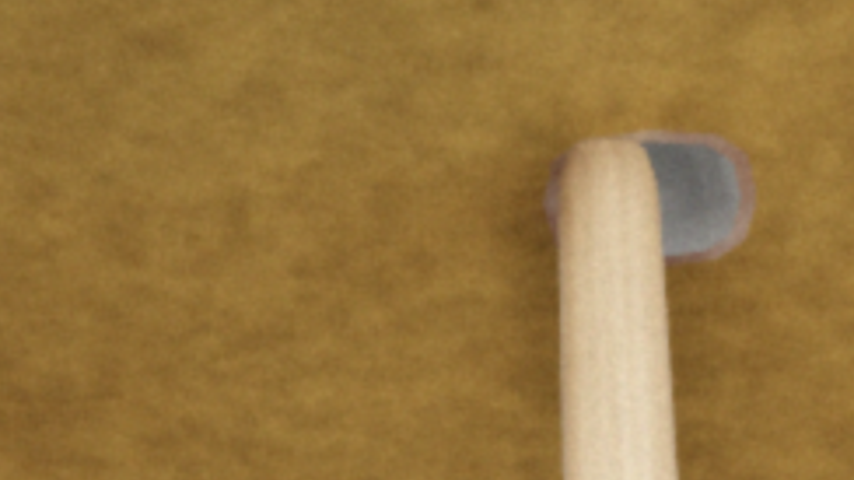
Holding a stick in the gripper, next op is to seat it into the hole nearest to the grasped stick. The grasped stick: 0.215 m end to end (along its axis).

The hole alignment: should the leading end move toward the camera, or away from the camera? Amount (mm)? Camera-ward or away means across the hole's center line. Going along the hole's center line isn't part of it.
3 mm away
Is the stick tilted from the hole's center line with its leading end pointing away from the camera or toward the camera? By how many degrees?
0.5° away
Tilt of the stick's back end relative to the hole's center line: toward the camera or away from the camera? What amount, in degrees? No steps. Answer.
0.5° toward
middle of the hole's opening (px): (650, 201)
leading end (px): (607, 166)
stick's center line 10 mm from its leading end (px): (613, 308)
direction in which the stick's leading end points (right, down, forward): [-0.02, -0.75, 0.66]
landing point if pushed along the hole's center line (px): (606, 163)
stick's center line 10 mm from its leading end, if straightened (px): (617, 309)
